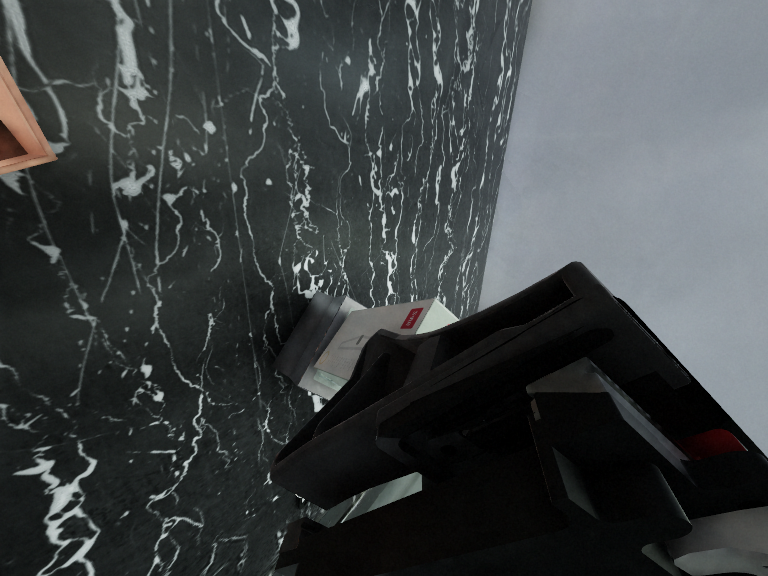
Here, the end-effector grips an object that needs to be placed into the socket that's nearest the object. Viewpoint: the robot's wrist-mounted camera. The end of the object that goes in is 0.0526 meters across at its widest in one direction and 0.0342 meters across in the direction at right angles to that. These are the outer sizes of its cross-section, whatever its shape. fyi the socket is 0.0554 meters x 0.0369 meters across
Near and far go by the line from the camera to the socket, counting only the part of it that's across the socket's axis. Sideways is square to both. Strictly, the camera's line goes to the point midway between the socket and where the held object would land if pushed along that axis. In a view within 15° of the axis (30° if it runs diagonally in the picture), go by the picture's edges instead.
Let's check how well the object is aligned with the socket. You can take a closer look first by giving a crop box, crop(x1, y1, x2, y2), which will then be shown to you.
crop(240, 260, 420, 440)
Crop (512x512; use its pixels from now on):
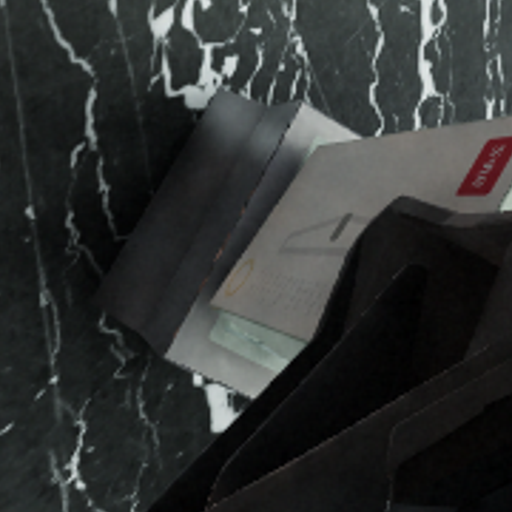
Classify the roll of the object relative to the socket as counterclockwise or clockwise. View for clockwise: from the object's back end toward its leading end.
Clockwise
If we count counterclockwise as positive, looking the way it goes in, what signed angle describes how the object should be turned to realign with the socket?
8°
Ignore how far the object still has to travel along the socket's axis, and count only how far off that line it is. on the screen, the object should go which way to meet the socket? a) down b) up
a
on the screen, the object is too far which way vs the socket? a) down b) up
b
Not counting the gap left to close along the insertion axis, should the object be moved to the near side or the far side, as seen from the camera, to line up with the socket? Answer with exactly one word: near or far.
far
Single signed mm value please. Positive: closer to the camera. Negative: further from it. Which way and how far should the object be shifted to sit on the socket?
-7.1
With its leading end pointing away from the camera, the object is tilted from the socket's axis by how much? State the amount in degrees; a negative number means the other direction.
-2
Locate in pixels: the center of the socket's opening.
x=325, y=266
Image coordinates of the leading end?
x=311, y=256
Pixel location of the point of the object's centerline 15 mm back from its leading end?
x=332, y=260
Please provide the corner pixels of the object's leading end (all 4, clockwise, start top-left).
x=317, y=144, x=404, y=213, x=305, y=373, x=206, y=305
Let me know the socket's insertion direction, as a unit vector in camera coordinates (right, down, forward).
[-0.43, 0.08, 0.90]
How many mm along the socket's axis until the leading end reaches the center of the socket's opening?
5.7 mm
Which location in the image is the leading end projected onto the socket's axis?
x=332, y=268
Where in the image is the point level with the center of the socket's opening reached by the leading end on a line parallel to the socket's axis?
x=305, y=254
